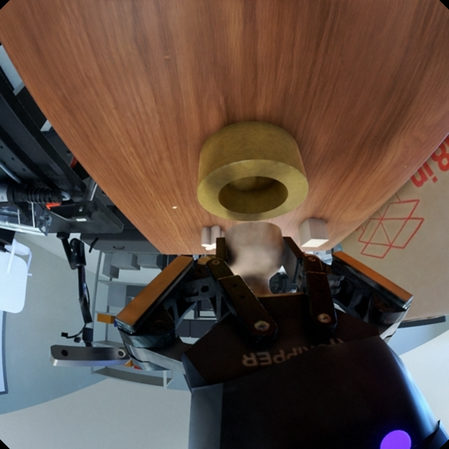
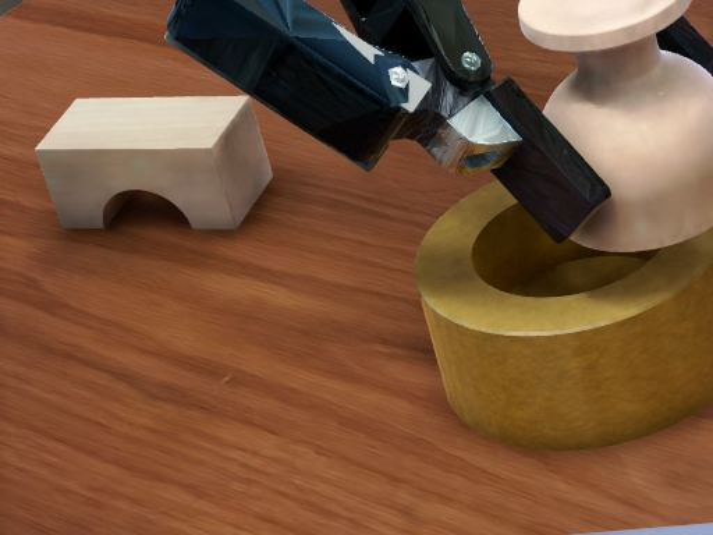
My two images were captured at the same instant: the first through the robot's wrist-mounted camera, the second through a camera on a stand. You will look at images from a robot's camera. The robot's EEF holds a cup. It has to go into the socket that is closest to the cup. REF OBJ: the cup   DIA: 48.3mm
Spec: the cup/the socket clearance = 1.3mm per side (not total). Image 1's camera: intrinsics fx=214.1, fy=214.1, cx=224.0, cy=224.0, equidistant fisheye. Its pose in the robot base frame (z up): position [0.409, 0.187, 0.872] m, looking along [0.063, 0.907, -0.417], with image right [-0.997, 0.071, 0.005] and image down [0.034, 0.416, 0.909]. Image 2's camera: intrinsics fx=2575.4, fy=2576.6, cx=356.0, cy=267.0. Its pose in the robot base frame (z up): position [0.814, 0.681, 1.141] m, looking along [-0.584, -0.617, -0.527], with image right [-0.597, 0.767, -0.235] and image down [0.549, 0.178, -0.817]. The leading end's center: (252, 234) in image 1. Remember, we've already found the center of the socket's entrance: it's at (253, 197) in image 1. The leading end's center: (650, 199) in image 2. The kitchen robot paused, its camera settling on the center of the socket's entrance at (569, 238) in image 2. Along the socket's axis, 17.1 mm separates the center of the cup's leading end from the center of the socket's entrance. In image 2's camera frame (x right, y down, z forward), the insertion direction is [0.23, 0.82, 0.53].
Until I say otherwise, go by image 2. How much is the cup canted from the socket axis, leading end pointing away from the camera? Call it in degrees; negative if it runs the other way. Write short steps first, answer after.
If it were straight, the cup would be seen about 58° from end-on
It's seen about 59° from end-on
Its rear end leans 59 - 58 = 1° away from the camera, so its leading end points toward the camera
Final answer: -1

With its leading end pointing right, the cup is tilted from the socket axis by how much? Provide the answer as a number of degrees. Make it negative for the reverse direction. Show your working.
Leading end at (650, 199)
50 mm back along its center line: (609, 19)
If it were straight, that would be at (612, 21)
The difference has a component of 2.8 px left
At about 4.33 px/mm, that's 2.8 / 4.33 = 0.6 mm
Its rear end leans asin(0.6 / 50) = 1° that way, so its leading end points right
Final answer: 1

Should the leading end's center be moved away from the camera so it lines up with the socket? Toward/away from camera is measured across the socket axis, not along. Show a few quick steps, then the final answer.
Image 2: leading end at (650, 199), socket at (569, 238)
Image 1: leading end at (252, 234), socket at (253, 197)
Let g be the gap along the axis, d the offset away from image 2's camera, and s the offset to the right in image 2
s ≈ 21.3 mm
In image 2 it looks 4.7 mm out along the axis: 0.84 g + 0.54 d - 0.01 s = 4.7
In image 1 it looks 29.1 mm out along the axis: 0.85 g - 0.3 d + 0.43 s = 29.1
Solving: g = 17.2 mm, d = -17.7 mm
Final answer: yes

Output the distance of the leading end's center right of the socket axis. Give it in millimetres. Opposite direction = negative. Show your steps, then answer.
Leading end at (650, 199), socket at (569, 238)
Gap along the axis ≈ 17.1 mm
Pushed straight in, it lands at (662, 257)
Its miss has a component of 86.1 px right
Scale that way ≈ 4.03 px/mm
Offset = 86.1 / 4.03 = 21.4 mm
Final answer: 21.4
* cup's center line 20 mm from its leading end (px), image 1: (254, 257)
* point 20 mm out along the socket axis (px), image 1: (255, 222)
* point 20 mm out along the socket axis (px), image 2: (554, 172)
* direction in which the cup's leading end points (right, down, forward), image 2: [0.25, 0.82, 0.51]
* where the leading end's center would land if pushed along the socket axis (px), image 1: (251, 215)

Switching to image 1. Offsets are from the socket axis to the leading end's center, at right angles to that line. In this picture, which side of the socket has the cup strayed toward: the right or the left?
It has strayed toward the left.

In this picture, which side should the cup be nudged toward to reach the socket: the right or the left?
It should be nudged toward the right.
